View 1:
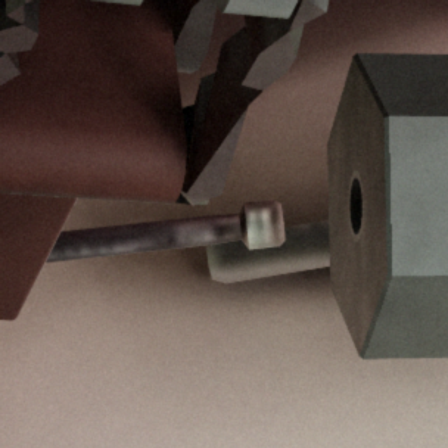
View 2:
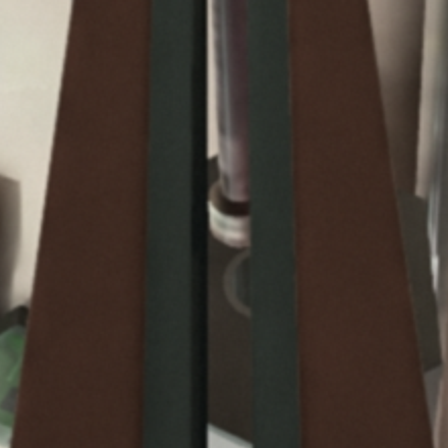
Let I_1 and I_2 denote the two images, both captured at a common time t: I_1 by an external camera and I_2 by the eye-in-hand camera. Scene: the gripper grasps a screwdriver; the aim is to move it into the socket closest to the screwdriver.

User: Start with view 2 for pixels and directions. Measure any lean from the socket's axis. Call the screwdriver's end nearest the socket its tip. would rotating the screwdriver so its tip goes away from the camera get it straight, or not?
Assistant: yes
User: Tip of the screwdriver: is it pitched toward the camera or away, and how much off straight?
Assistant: Toward, 11°
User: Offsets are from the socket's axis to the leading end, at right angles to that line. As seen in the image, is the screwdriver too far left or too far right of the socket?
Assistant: Too far left
